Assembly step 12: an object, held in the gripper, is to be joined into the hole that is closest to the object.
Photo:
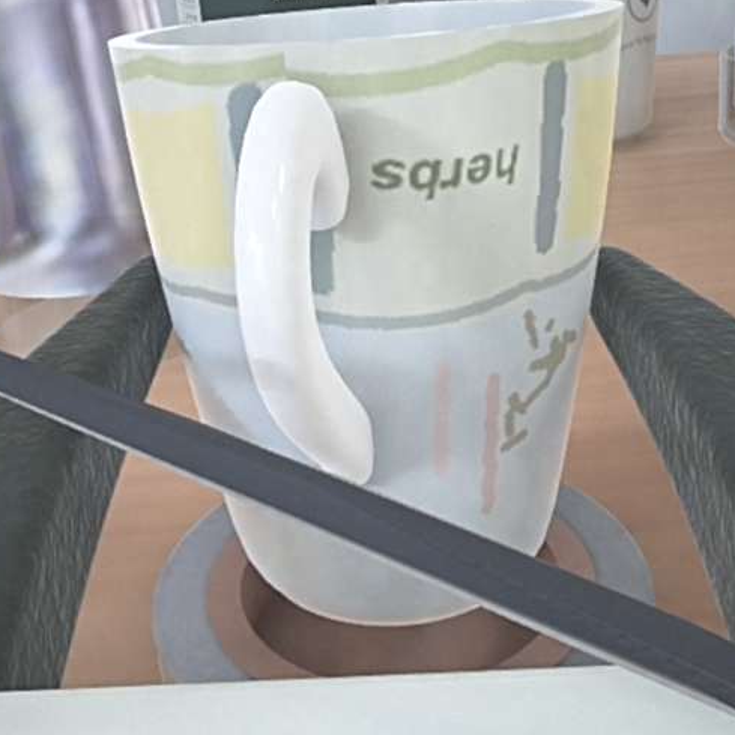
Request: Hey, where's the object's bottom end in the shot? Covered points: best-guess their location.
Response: (394, 548)
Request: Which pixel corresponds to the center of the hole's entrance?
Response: (398, 573)
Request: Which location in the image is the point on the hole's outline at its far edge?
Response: (393, 486)
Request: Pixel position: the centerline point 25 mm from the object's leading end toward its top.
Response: (387, 419)
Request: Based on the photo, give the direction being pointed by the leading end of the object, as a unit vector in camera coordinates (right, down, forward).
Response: [0.07, 0.91, 0.40]
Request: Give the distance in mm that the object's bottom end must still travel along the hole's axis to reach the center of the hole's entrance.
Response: 6 mm
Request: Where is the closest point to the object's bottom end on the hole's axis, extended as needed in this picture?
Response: (397, 547)
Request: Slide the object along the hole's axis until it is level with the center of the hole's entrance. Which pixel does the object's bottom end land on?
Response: (396, 574)
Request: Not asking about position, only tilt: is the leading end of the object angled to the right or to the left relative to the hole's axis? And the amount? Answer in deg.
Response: 0°
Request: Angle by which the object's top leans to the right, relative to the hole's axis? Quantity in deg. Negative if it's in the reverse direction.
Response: 0
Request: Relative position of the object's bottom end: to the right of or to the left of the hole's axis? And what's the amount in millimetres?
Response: 0 mm
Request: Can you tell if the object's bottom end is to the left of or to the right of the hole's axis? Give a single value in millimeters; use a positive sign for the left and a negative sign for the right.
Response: 0
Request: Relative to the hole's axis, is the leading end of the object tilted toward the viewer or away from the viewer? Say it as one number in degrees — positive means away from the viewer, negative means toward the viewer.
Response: -4
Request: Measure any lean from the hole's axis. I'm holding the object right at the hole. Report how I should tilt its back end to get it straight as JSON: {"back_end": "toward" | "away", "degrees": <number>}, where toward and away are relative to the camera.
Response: {"back_end": "toward", "degrees": 4}
